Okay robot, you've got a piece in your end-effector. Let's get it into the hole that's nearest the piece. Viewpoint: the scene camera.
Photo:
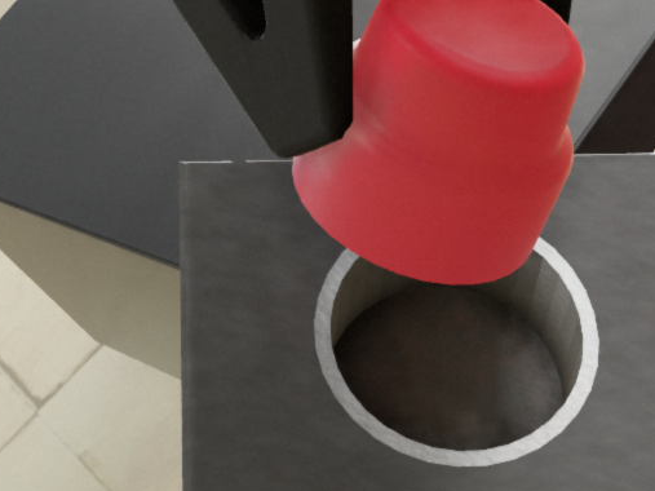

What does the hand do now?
Tilt the piece's back end 11° left and 19° towards the camera, pivoting on its leading end. Move the piece 9.0 mm right and 8.0 mm towards the camera. Then push it straight in.
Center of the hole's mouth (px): [457, 330]
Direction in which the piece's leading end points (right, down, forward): [-0.32, 0.77, 0.55]
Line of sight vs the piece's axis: 54°
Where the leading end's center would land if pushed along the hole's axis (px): [402, 270]
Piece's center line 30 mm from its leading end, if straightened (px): [435, 61]
